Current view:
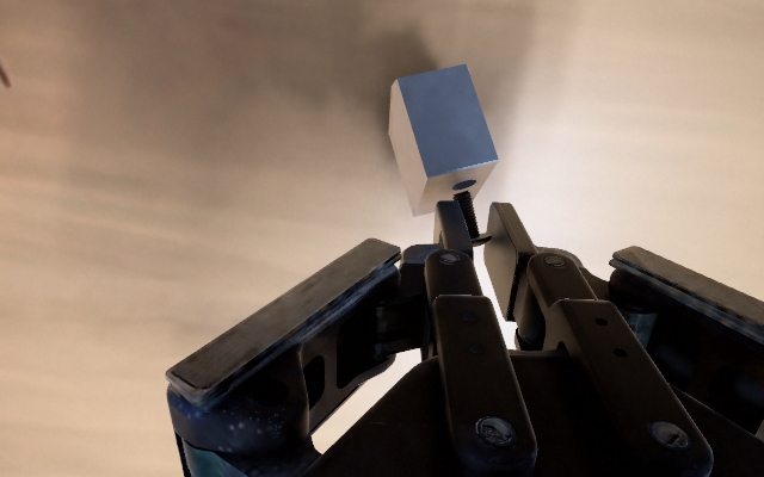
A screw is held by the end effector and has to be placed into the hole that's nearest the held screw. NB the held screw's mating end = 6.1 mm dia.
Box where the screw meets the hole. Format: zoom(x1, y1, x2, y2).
zoom(400, 160, 520, 280)
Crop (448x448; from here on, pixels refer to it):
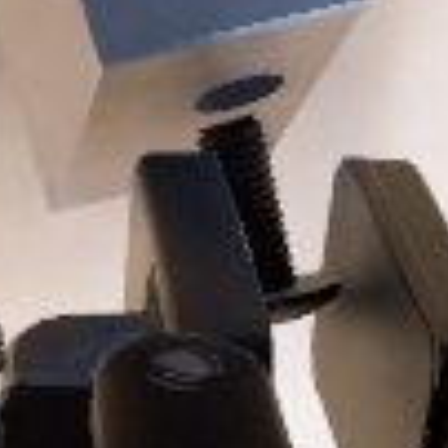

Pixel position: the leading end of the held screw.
(226, 119)

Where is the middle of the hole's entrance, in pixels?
(239, 93)

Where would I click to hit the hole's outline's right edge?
(285, 78)

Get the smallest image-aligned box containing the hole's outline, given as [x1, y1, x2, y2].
[193, 73, 285, 113]

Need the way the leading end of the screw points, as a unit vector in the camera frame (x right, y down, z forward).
[-0.23, -0.97, -0.10]

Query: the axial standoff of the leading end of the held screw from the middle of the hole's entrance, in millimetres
3.1

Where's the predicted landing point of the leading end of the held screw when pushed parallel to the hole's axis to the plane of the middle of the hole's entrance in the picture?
(216, 87)

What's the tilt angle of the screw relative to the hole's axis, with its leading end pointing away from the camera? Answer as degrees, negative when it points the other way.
-18.5

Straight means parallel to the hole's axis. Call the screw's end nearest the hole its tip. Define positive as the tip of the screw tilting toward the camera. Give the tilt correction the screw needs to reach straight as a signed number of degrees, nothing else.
-18.5

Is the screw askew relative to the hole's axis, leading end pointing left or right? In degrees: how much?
5.1° right

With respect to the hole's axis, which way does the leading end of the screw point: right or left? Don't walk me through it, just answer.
right

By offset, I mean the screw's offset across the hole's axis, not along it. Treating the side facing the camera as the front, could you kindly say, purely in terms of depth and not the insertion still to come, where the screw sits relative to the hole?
In front of it
